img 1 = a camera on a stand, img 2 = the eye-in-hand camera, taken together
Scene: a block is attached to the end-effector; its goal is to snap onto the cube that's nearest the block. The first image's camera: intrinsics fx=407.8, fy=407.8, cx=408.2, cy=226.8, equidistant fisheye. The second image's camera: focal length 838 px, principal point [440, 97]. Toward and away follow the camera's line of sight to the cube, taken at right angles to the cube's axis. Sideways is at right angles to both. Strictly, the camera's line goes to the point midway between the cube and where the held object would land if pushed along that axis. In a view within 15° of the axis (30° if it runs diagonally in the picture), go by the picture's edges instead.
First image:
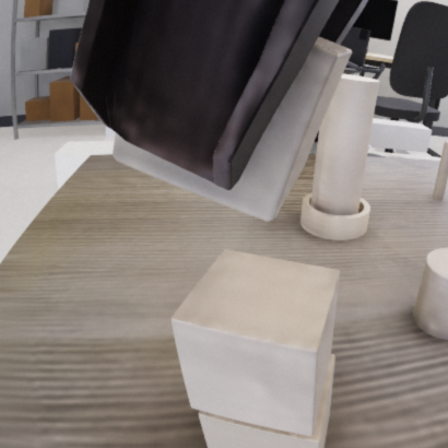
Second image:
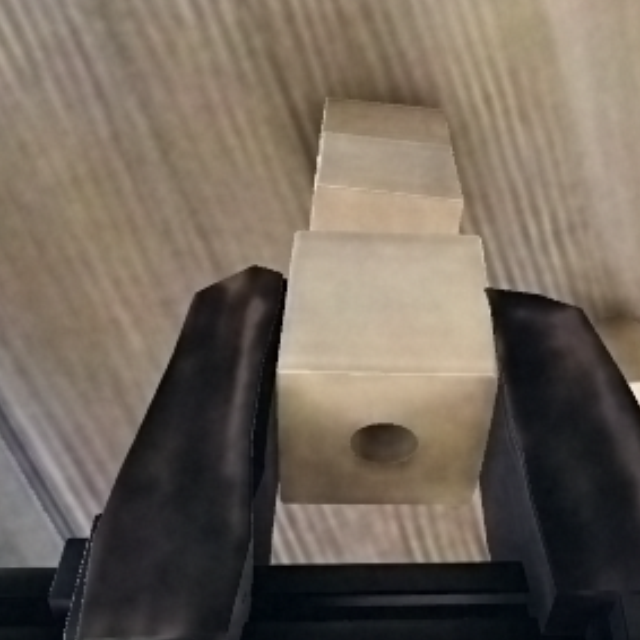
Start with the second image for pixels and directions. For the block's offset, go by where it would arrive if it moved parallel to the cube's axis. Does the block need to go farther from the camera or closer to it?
Farther from the camera, by 9.7 mm.
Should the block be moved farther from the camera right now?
Yes
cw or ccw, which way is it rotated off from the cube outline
ccw
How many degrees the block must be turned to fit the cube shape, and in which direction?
4° clockwise
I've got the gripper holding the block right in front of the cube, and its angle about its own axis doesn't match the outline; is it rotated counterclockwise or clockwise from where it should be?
It's rotated 4° counterclockwise from where it should be.
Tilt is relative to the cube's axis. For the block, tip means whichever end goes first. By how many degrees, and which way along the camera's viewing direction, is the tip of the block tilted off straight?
14° toward the camera
